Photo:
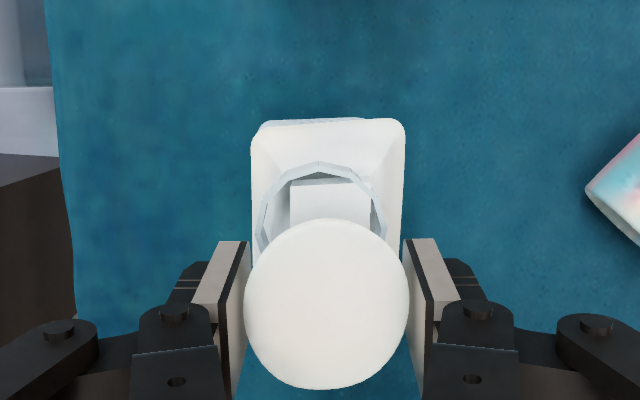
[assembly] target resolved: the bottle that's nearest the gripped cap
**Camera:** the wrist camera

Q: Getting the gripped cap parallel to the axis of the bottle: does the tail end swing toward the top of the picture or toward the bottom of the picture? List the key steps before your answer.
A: Leading end at (325, 298)
10 mm back along its center line: (326, 306)
If it were straight, that would be at (326, 312)
The difference has a component of 6.0 px toward the top of the picture
At about 4.43 px/mm, that's 6.0 / 4.43 = 1.4 mm
Its tail end leans asin(1.4 / 10) = 8° that way, so its leading end points toward the bottom of the picture
Final answer: down

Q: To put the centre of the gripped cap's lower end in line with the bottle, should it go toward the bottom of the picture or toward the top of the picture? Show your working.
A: Leading end at (325, 298), bottle at (321, 230)
Gap along the axis ≈ 10.8 mm
Pushed straight on, it lands at (324, 284)
Its miss has a component of 54.0 px toward the bottom of the picture
Scale that way ≈ 3.98 px/mm
Offset = 54.0 / 3.98 = 13.6 mm
Final answer: up

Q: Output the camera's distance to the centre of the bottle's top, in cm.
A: 16.9 cm
